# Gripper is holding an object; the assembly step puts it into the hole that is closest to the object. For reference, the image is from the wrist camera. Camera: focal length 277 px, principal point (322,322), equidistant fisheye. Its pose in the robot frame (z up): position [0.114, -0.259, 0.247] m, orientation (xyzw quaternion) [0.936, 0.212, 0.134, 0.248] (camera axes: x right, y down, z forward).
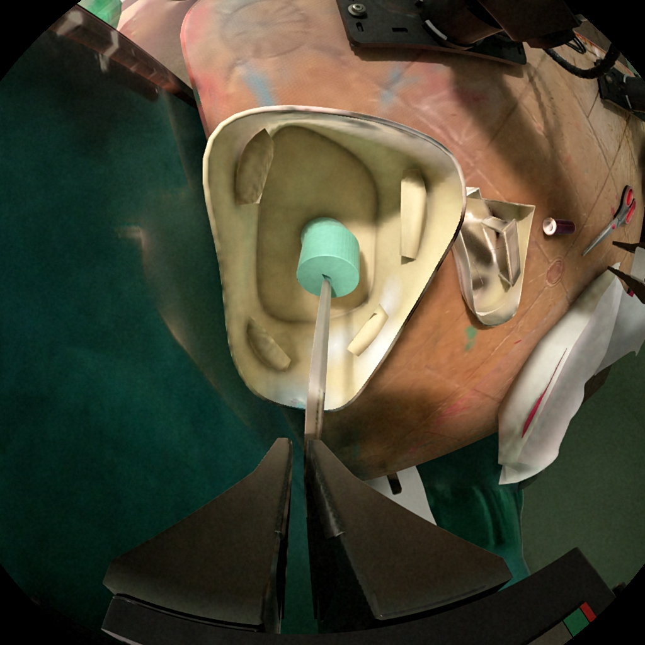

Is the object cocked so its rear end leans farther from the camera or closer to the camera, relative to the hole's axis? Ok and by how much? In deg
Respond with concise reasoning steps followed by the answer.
If it were straight, the object would be seen about 48° from end-on
It's seen about 30° from end-on
Its rear end leans 48 - 30 = 18° closer to the camera, so its leading end points farther from the camera
Answer: 18° closer
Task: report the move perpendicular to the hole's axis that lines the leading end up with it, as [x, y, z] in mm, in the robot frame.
[-0.9, 1.4, 0.8]
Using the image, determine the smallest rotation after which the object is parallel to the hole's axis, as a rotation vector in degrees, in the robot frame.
[17, 6, 3]
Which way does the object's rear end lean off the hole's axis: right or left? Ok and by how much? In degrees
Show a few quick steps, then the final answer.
Leading end at (327,281)
50 mm back along its center line: (323,324)
If it were straight, that would be at (321,341)
The difference has a component of 0.8 px right
At about 1.67 px/mm, that's 0.8 / 1.67 = 0.5 mm
Its rear end leans asin(0.5 / 50) = 1° that way, so its leading end points left
Answer: 1° right
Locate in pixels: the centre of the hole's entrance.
(327,278)
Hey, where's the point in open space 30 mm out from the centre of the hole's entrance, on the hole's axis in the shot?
(324,312)
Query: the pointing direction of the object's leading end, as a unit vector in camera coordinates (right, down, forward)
[0.06, -0.62, 0.78]
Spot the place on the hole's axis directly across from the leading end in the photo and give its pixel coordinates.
(327,279)
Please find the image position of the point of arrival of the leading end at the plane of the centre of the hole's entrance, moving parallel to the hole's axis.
(327,280)
